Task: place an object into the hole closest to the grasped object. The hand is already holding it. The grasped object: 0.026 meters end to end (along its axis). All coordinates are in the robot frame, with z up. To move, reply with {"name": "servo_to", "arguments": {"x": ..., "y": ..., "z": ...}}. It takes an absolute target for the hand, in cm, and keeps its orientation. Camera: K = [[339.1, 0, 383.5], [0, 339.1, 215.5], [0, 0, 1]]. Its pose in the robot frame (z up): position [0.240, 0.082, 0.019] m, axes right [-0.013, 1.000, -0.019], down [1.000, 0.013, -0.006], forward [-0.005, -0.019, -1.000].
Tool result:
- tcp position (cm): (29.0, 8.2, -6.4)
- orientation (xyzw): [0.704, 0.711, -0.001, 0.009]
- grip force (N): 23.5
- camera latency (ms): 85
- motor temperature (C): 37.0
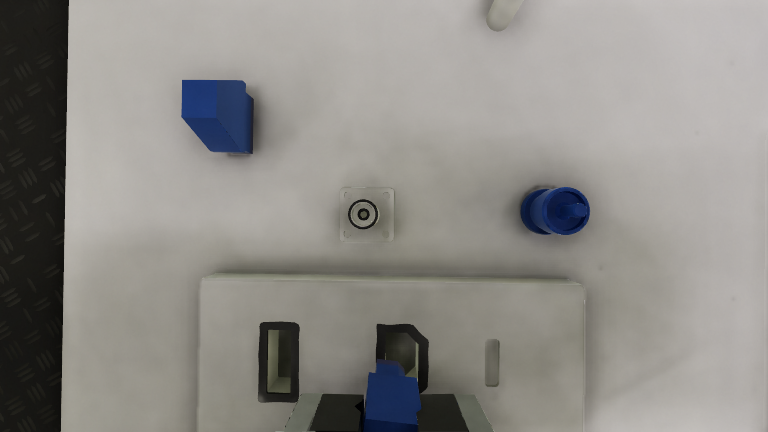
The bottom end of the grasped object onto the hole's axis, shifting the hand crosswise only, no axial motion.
{"name": "servo_to", "arguments": {"x": 28.6, "y": 8.6, "z": -6.4}}

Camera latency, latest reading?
85 ms
